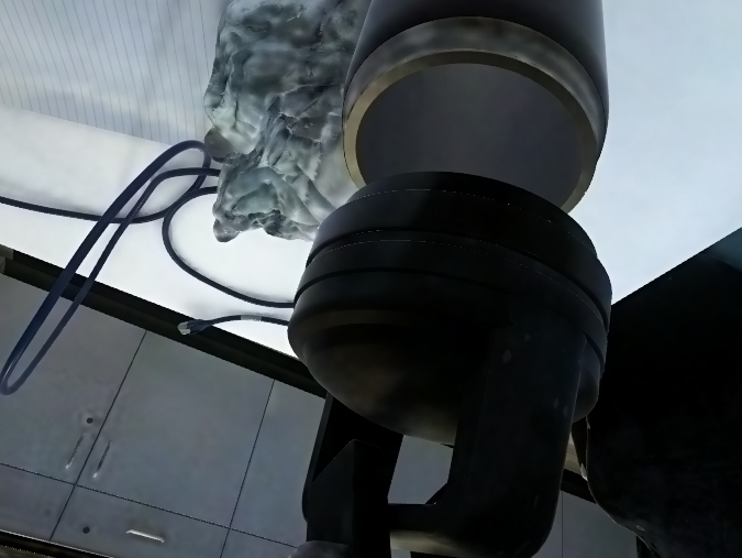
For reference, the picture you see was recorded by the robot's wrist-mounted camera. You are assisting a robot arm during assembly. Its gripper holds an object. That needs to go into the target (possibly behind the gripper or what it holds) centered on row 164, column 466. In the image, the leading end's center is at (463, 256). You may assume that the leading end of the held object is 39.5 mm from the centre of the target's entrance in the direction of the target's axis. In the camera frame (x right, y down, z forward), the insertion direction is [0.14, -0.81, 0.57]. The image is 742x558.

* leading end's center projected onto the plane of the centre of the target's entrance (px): (475, 156)

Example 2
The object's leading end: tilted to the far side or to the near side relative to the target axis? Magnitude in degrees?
9° to the near side
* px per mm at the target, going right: 3.2
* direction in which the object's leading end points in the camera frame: [0.23, -0.87, 0.43]
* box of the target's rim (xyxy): [356, 63, 582, 239]

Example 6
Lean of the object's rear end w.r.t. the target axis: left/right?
left
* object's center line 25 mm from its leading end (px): (444, 339)
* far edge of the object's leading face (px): (457, 311)
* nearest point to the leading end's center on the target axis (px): (453, 262)

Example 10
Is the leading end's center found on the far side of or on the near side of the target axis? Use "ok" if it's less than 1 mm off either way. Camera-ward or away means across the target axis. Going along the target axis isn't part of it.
near side

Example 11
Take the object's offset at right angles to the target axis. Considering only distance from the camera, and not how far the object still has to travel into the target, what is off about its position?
It is too close to the camera
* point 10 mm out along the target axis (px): (463, 186)
